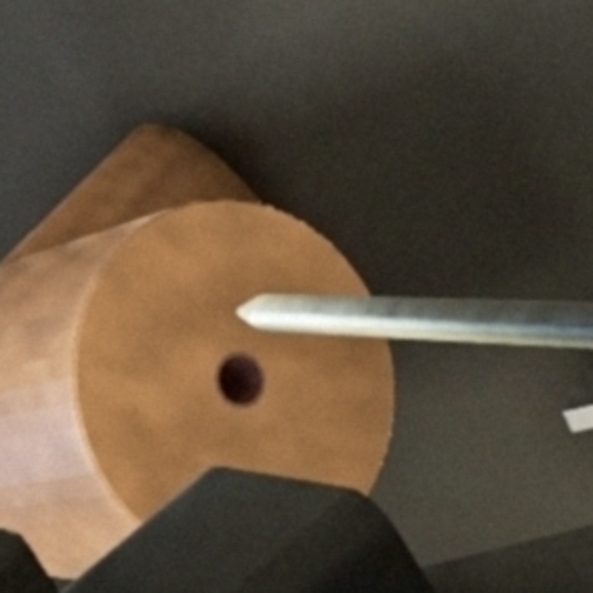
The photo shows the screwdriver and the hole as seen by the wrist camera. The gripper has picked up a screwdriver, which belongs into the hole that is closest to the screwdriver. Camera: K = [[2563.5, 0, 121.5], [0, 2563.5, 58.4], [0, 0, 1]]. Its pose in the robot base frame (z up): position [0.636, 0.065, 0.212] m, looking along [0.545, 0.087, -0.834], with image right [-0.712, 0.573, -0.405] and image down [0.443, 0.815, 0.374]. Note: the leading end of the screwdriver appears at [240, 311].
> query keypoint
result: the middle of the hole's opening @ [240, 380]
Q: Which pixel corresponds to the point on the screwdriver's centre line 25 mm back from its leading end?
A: [353, 316]

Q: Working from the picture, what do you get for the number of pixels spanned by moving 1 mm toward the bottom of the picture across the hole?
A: 8.6

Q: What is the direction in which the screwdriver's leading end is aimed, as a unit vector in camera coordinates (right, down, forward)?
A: [-0.43, 0.07, 0.90]

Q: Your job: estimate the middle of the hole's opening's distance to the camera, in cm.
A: 30.4 cm

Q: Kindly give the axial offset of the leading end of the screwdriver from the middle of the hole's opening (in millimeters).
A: 13.4

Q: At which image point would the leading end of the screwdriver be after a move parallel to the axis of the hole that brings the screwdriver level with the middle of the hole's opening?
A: [184, 325]

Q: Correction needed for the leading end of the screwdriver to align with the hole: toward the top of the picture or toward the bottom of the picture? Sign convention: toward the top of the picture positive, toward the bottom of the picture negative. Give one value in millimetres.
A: -7.6

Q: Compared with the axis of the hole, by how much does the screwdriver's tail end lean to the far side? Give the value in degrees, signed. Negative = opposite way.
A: -3

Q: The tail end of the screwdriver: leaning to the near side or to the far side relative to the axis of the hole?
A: near side

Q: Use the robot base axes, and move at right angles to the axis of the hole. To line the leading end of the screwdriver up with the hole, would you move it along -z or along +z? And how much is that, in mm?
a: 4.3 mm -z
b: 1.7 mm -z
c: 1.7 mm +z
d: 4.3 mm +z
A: b

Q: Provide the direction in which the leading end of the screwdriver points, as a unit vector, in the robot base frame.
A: [0.83, -0.11, -0.55]

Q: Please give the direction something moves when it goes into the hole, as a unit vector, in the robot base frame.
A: [0.88, -0.01, -0.47]

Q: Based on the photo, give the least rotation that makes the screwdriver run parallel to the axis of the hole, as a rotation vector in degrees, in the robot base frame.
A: [3, -6, 5]

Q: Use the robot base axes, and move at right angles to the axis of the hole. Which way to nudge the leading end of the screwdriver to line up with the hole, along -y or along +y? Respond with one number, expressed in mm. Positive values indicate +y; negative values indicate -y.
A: 9.3

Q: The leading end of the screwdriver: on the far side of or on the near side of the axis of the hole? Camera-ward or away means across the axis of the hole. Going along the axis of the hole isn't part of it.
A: near side

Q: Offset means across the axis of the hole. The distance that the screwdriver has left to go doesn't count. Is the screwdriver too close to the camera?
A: Yes.

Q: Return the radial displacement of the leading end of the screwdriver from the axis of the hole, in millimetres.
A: 9.5
